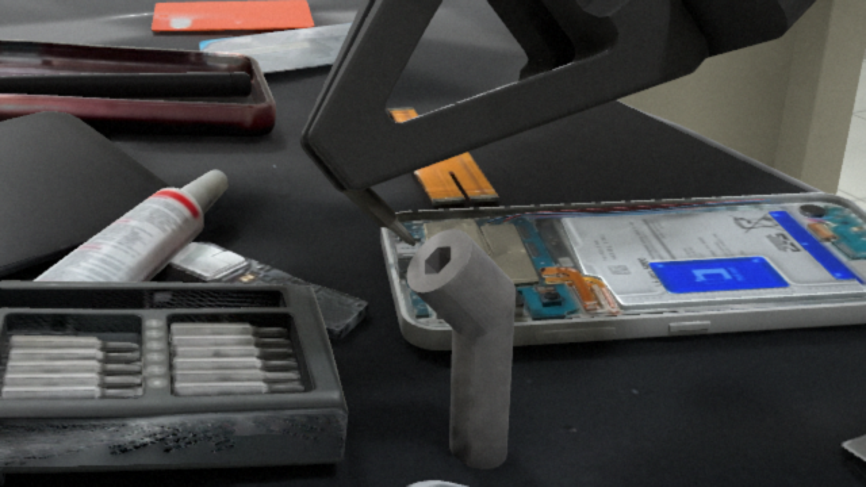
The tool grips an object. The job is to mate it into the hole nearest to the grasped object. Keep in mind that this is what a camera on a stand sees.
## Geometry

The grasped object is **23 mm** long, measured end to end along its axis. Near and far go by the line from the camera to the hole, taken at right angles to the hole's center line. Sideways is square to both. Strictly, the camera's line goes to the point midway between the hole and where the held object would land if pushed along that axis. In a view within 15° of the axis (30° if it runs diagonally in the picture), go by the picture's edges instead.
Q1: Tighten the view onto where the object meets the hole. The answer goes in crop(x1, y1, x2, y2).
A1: crop(280, 150, 450, 320)
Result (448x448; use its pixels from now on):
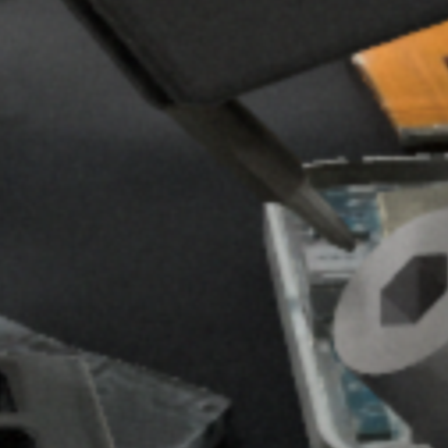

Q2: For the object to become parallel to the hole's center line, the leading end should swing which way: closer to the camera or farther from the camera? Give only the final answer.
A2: closer

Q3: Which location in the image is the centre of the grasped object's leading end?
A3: x=351, y=246

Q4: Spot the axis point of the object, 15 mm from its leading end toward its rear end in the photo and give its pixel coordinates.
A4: x=241, y=143

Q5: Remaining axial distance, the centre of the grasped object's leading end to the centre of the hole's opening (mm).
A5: 0.7 mm

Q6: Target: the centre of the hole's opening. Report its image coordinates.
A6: x=414, y=289

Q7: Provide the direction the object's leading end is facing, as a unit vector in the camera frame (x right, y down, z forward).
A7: [0.56, 0.54, 0.63]

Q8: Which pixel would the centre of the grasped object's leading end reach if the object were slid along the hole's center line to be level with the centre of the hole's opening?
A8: x=356, y=252

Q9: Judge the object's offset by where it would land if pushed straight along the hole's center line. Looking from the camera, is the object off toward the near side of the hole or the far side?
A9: Far side
